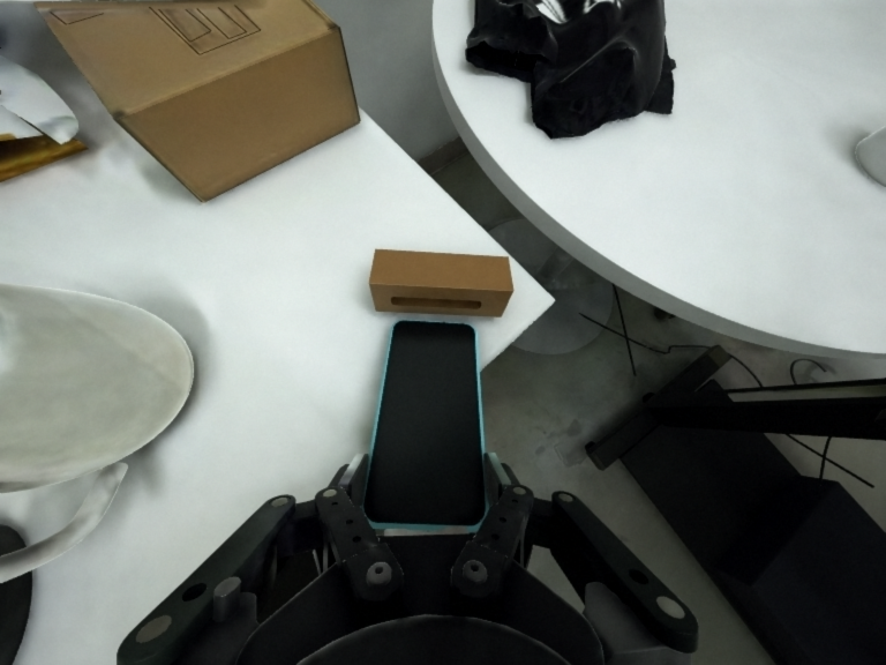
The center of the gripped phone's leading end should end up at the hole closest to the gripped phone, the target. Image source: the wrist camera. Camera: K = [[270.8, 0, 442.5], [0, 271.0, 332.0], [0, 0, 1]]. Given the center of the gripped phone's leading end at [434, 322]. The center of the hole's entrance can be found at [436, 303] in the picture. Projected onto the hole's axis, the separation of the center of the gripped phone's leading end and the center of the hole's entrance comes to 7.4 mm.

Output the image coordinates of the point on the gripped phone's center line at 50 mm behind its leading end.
[431, 376]

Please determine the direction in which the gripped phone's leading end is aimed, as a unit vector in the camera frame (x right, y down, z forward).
[0.02, -0.81, 0.59]

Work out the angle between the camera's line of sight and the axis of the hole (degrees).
53 degrees

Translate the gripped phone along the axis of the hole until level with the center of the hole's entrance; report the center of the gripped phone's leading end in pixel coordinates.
[434, 315]

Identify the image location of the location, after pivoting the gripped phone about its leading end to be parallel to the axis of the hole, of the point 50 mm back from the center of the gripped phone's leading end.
[433, 378]

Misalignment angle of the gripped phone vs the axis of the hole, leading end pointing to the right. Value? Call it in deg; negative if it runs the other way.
1

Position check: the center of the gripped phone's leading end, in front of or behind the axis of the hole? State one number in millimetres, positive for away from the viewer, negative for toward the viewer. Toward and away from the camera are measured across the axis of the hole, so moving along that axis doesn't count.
17.9

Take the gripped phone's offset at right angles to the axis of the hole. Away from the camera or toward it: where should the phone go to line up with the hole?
Toward it

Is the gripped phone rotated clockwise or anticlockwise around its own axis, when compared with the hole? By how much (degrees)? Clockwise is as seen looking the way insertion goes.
Anticlockwise, 1 degree

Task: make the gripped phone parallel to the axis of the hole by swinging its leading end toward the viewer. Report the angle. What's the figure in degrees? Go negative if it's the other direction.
5

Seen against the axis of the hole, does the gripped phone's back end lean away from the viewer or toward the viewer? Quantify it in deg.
Toward, 5 degrees

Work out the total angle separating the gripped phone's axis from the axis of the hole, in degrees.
5 degrees
